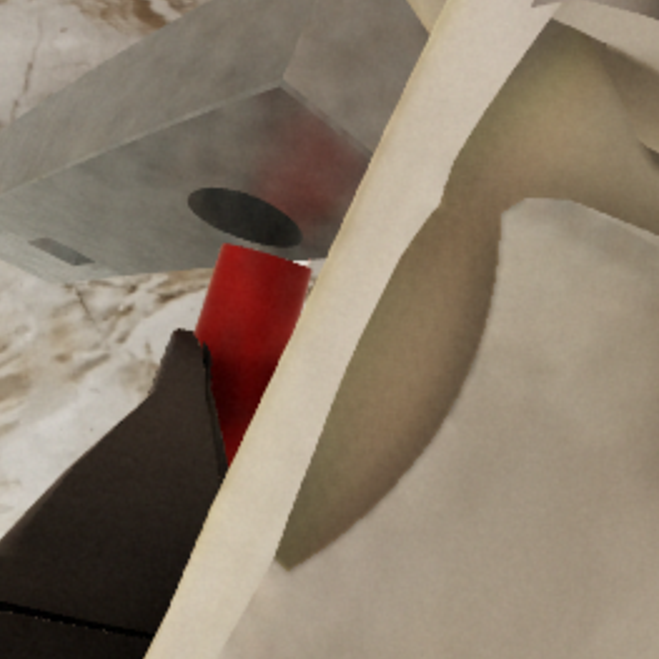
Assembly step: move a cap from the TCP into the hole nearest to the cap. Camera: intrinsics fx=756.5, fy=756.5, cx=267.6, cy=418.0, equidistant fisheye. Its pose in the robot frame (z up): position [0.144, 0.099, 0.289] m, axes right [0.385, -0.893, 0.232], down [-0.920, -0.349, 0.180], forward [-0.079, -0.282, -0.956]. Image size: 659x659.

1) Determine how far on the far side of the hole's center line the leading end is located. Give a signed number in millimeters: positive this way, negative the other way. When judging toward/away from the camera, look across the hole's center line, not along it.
-4.5

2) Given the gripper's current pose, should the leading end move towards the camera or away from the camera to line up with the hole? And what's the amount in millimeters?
Away, 4.5 mm

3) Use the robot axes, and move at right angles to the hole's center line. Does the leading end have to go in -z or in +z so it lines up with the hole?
-z

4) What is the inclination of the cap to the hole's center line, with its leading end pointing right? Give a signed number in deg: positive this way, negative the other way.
-4

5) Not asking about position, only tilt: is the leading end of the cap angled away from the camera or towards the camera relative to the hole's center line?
Towards

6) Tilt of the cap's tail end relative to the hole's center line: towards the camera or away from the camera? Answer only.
Away

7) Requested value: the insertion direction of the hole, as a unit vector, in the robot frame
[0.98, 0.00, -0.22]

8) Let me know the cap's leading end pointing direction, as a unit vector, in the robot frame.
[0.99, 0.12, 0.03]
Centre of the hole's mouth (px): (244, 218)
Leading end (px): (267, 256)
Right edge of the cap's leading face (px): (313, 270)
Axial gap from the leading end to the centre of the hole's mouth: 6.6 mm
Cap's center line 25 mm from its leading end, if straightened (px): (215, 398)
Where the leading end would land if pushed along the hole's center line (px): (280, 221)
